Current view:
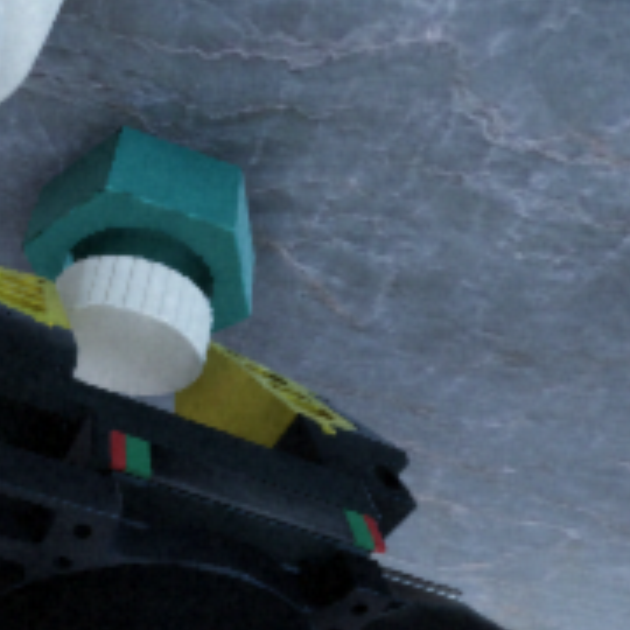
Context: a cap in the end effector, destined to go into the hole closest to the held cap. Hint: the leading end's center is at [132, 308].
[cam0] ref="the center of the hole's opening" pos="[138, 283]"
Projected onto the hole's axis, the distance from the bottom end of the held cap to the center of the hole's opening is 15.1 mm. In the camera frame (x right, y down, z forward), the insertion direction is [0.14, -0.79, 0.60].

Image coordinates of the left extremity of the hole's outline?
[64, 268]
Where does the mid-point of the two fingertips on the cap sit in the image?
[119, 328]
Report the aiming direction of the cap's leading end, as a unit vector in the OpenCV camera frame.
[0.18, -0.83, 0.53]
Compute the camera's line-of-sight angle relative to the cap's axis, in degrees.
55°
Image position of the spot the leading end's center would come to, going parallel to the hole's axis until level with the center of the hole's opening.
[141, 266]
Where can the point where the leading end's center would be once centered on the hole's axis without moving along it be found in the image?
[130, 324]
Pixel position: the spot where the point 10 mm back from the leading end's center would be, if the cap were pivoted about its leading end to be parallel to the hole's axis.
[126, 337]
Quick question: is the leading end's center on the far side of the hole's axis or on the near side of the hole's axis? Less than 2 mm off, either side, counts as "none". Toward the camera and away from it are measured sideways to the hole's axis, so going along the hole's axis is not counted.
Near side
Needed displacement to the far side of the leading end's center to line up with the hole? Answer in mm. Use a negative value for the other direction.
+7
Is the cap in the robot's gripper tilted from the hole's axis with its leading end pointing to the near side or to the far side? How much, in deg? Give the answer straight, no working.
Near side, 5°
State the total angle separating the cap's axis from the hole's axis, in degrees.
6°
